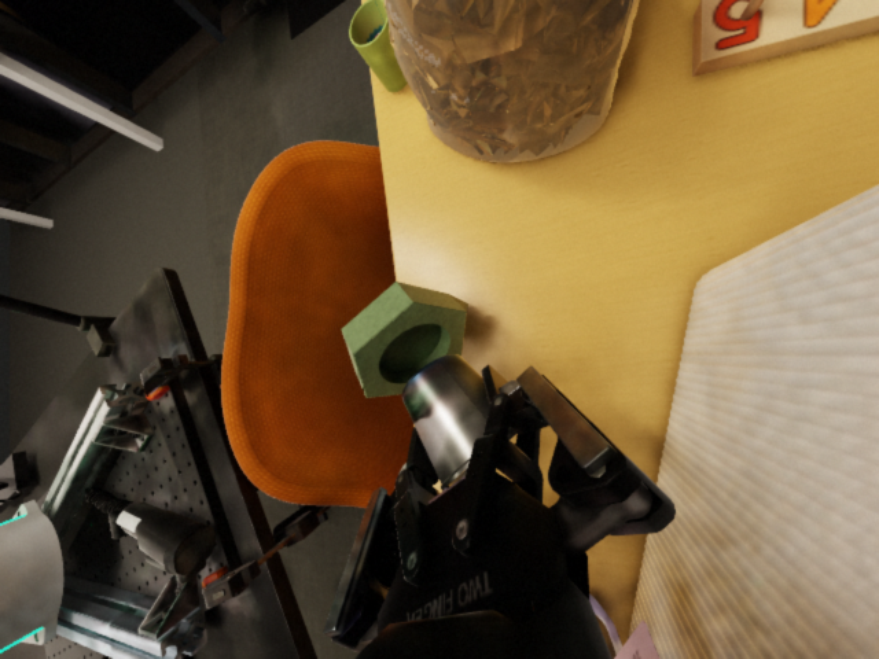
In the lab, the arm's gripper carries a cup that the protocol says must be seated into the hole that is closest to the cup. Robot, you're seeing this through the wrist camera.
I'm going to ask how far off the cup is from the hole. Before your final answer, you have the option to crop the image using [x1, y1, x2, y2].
[320, 250, 510, 440]
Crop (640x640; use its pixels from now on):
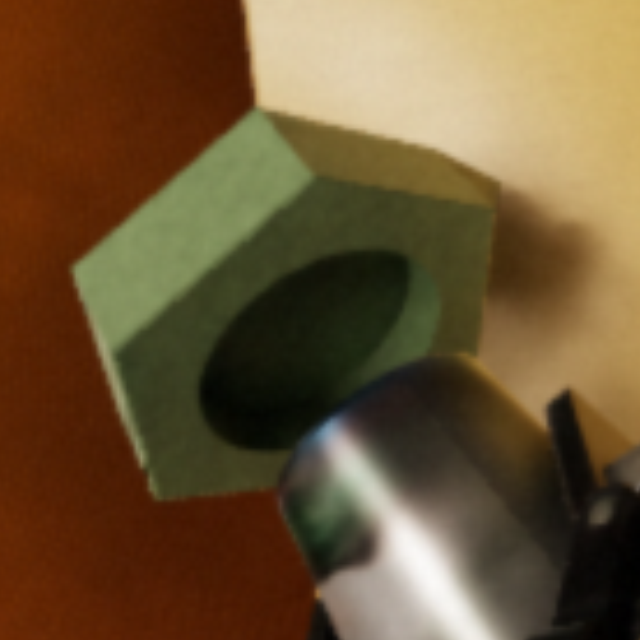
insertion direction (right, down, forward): [-0.50, -0.60, 0.63]
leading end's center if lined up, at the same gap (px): (350, 391)
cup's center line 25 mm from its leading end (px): (444, 523)

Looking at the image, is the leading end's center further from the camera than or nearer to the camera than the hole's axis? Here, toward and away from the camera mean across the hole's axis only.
further

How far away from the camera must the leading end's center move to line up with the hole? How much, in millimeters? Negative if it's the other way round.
-18.7
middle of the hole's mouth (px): (326, 356)
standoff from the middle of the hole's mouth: 10.7 mm
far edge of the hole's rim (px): (367, 416)
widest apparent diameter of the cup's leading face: 242 px
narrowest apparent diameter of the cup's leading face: 89 px
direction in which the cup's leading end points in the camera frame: [-0.55, -0.68, 0.48]

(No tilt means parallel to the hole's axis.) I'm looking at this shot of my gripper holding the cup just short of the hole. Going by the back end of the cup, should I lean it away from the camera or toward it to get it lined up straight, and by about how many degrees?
Toward the camera, 10°

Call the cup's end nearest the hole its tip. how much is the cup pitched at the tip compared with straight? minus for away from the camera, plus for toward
+10°
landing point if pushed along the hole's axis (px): (356, 396)
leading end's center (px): (378, 430)
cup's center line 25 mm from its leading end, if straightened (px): (438, 518)
